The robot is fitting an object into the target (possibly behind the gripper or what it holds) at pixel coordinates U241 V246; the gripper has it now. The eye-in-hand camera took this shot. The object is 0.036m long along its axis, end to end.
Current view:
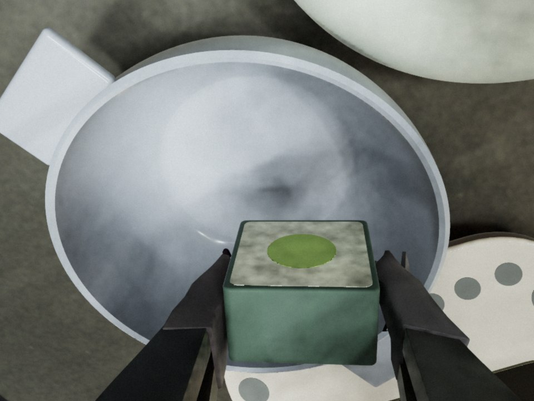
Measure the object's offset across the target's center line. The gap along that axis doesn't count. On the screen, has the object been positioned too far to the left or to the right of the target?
It has been positioned too far to the right.
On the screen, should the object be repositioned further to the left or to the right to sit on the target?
It should be repositioned further to the left.
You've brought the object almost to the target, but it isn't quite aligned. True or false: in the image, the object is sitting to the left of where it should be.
False
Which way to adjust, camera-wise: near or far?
Far.
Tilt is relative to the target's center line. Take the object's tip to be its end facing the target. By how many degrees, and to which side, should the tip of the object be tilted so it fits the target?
2° to the left
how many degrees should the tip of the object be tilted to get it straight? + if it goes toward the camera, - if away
+11°
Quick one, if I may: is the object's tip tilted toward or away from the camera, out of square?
Away
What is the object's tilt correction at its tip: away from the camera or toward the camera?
The tip needs 11° toward the camera.
